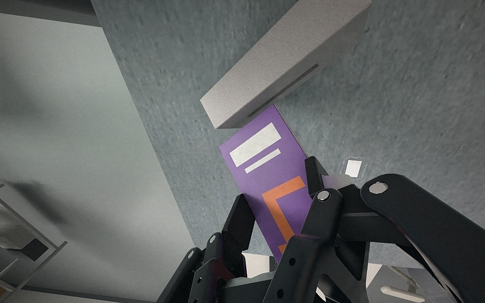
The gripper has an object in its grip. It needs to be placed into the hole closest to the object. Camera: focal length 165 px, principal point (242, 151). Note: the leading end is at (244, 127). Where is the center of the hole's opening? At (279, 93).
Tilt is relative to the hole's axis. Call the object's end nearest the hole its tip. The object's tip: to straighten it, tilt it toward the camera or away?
Toward, by 4.6°.
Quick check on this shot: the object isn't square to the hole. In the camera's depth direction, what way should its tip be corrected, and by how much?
Toward the camera, 4.6°
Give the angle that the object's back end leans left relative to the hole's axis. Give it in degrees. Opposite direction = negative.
-1.2
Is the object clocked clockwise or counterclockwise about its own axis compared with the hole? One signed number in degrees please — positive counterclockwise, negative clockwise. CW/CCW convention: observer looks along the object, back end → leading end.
0.0
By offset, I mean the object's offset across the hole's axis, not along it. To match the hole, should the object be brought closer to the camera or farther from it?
Closer
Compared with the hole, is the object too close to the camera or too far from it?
Too far
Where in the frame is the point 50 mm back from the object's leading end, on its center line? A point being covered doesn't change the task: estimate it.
(274, 181)
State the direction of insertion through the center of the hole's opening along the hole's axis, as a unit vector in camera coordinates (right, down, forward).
[-0.47, -0.87, 0.13]
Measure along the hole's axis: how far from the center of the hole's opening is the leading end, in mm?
7.7 mm
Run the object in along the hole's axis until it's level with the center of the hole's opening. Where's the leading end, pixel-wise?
(240, 120)
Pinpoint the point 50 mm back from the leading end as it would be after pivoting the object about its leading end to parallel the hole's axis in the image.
(274, 181)
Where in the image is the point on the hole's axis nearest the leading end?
(284, 102)
